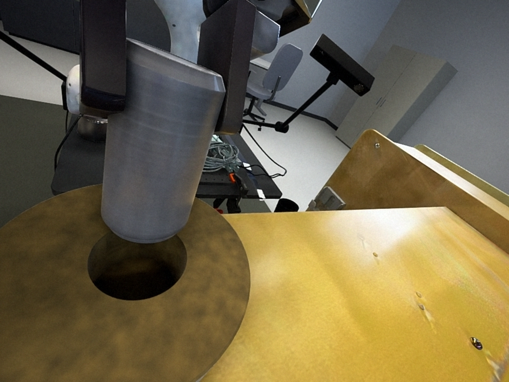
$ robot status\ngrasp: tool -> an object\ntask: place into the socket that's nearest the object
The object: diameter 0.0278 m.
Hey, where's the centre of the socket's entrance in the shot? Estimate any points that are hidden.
(142, 256)

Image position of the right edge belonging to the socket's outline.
(187, 257)

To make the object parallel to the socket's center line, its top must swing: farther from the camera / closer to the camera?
closer

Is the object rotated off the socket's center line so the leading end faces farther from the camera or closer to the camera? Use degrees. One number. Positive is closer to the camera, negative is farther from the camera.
8

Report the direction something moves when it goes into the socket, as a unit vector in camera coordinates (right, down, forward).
[-0.38, 0.75, 0.55]

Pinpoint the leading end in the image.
(146, 219)

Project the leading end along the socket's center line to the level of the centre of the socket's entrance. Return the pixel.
(145, 225)

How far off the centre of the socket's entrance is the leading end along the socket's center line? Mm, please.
2.9 mm

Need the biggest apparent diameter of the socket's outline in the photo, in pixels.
101

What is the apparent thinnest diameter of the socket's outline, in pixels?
76

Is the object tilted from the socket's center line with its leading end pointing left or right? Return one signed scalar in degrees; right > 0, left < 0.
0

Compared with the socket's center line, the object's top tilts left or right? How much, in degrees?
0 deg

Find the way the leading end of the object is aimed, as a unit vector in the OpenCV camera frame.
[-0.36, 0.83, 0.43]

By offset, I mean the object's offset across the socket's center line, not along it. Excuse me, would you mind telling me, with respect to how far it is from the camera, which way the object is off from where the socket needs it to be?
Too far from the camera

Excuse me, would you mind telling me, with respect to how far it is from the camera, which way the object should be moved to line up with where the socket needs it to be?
Nearer the camera
